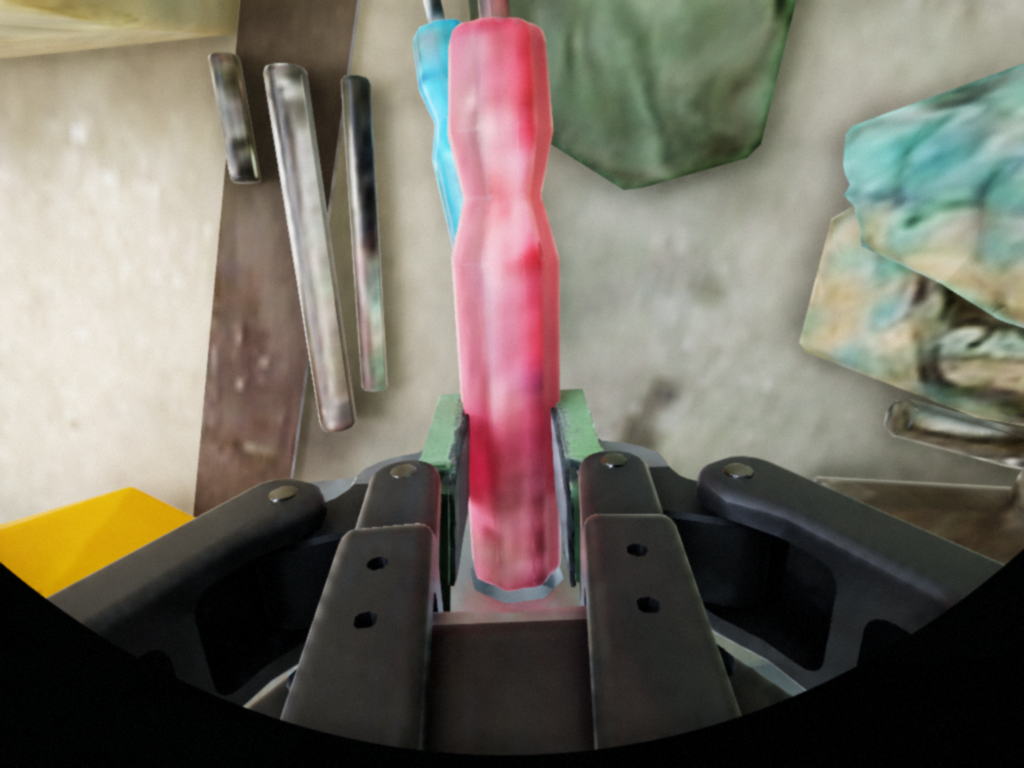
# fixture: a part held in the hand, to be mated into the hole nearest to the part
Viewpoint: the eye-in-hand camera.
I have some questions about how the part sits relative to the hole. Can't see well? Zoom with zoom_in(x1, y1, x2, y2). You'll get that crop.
zoom_in(200, 248, 720, 768)
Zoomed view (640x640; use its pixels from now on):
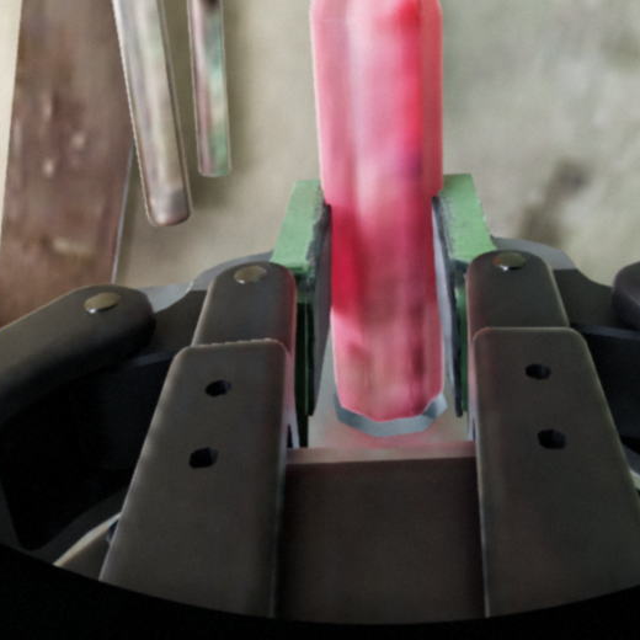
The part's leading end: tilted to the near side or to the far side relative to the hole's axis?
Far side
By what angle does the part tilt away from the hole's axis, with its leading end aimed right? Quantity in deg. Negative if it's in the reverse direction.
1.2
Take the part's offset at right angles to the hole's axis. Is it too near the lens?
Yes
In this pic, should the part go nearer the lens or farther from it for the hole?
Farther
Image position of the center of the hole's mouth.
(389, 400)
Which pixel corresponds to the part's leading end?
(389, 391)
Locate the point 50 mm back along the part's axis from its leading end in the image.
(378, 174)
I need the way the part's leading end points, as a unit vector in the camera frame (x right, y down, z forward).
[0.04, 0.94, 0.33]
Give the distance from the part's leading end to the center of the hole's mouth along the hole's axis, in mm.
3 mm
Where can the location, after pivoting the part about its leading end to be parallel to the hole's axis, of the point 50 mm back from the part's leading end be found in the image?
(384, 168)
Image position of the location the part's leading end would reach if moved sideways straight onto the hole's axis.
(389, 387)
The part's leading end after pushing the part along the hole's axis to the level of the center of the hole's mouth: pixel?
(389, 404)
